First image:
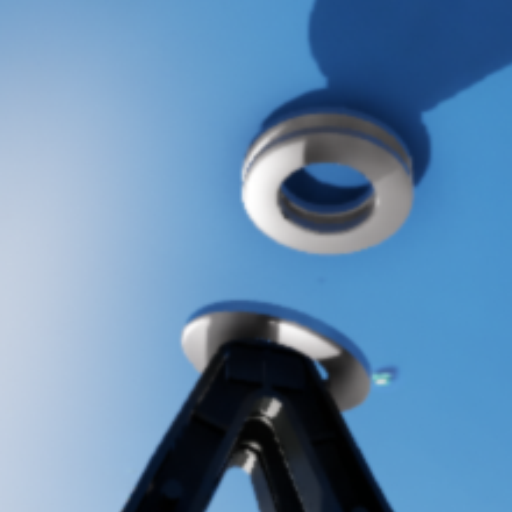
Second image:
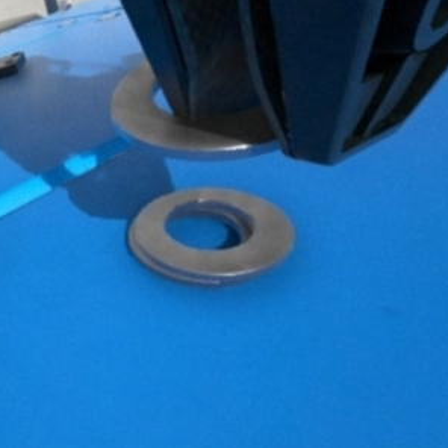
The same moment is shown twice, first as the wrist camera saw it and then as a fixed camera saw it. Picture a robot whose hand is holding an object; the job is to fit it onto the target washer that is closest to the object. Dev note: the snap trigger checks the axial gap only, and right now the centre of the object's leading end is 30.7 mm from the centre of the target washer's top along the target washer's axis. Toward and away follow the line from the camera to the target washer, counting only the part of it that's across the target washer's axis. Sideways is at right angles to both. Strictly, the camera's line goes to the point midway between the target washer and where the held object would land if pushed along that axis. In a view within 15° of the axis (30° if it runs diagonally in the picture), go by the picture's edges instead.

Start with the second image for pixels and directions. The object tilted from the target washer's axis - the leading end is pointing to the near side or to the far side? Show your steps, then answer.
If it were straight, the object would be seen about 70° from end-on
It's seen about 57° from end-on
Its tail end leans 70 - 57 = 13° to the near side, so its leading end points to the far side
Final answer: far side

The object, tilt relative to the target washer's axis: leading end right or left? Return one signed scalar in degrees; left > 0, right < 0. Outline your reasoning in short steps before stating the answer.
Leading end at [213, 95]
10 mm back along its center line: [219, 28]
If it were straight, that would be at [217, 22]
The difference has a component of 2.3 px right
At about 9.03 px/mm, that's 2.3 / 9.03 = 0.3 mm
Its tail end leans asin(0.3 / 10) = 2° that way, so its leading end points left
Final answer: +2

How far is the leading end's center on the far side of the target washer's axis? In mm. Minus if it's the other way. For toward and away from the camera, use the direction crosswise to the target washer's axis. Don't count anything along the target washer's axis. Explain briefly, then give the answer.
The second image: leading end at [213, 95], target washer at [206, 222]
The first image: leading end at [277, 354], target washer at [327, 200]
Let g be the gap along the axis, d the offset away from the second image's camera, and s the offset to the right in the second image
s ≈ 0.2 mm
In the second image it looks 19.4 mm out along the axis: 0.78 g + 0.62 d = 19.4
In the first image it looks -6.8 mm across the axis (right is positive): 0.91 d + 0.42 s = -6.8
Solving: g = 30.9 mm, d = -7.6 mm
Final answer: -7.6
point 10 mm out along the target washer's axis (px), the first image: [325, 242]
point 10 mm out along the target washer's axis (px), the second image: [208, 184]
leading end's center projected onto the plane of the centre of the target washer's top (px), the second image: [206, 245]
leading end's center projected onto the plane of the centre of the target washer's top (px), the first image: [288, 212]
